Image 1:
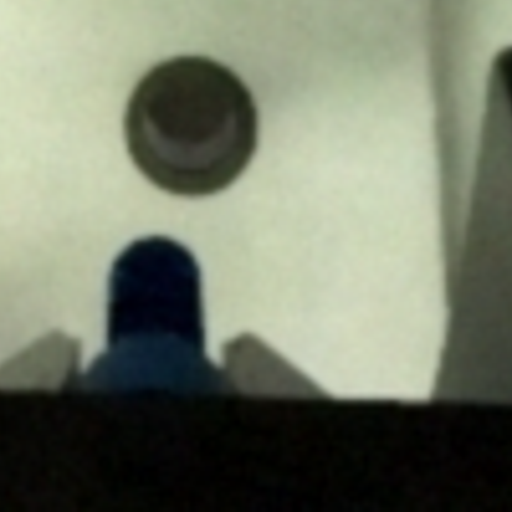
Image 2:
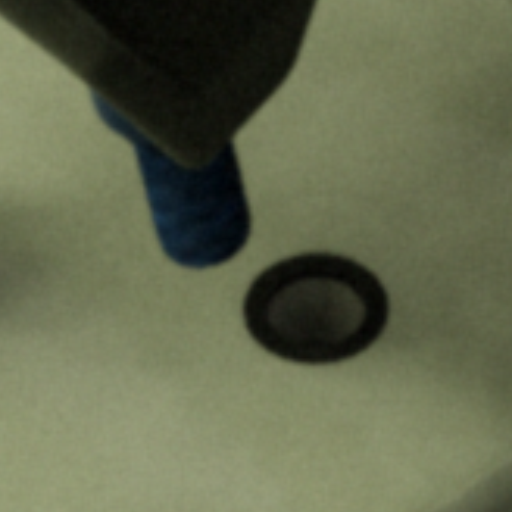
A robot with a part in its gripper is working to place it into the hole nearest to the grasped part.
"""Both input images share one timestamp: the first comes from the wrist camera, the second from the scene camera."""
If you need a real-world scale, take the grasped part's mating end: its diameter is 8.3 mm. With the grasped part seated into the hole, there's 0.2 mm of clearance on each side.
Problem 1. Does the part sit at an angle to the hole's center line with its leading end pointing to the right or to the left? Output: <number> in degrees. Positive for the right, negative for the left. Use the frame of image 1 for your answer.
2
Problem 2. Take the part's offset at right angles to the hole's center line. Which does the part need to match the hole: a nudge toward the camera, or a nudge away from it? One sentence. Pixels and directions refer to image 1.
It needs a nudge toward the camera.
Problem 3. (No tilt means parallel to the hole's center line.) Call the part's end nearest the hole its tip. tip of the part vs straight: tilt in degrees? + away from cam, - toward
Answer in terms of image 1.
-8°
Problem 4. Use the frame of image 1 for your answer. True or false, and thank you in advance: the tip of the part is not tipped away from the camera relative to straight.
True
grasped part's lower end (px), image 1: (155, 279)
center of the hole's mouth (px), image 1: (191, 126)
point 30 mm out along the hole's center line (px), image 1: (199, 233)
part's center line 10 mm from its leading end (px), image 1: (153, 341)
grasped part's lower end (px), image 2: (205, 230)
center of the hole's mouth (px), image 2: (315, 307)
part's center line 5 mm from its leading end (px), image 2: (195, 195)
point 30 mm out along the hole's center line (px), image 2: (310, 76)
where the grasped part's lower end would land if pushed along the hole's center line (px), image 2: (210, 333)
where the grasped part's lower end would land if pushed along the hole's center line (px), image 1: (154, 226)
